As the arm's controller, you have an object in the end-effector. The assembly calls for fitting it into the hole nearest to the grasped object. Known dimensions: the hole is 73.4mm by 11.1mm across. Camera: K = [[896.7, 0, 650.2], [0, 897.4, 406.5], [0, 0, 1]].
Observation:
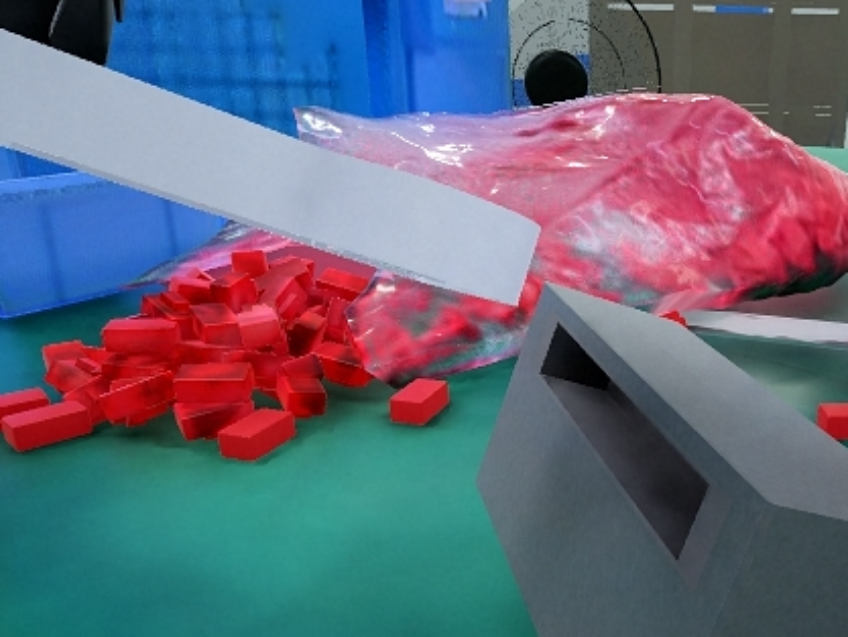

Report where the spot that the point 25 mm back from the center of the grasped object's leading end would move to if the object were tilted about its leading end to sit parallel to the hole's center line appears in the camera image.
(295, 206)

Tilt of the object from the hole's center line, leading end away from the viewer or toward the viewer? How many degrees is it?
0°

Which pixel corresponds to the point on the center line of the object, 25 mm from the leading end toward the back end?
(296, 201)

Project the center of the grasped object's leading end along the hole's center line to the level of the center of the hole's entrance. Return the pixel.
(638, 313)

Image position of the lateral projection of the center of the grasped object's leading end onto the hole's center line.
(439, 375)

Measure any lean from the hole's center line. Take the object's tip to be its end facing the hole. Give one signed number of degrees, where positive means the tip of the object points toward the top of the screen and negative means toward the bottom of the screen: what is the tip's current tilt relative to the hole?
-2

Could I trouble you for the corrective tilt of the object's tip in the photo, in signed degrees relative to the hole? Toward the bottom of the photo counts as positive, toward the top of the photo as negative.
-2°

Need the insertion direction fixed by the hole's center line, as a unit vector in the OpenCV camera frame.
[0.87, 0.22, 0.44]

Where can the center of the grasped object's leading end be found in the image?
(473, 262)

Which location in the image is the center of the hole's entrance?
(605, 416)

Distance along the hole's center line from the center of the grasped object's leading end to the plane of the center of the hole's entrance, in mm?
27.7 mm

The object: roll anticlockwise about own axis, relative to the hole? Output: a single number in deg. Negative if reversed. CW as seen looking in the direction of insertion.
12

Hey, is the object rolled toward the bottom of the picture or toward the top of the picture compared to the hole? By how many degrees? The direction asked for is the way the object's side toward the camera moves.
12° up

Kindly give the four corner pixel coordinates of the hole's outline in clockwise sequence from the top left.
(557, 321), (709, 484), (677, 561), (539, 373)

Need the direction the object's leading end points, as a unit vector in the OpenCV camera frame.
[0.86, 0.25, 0.44]
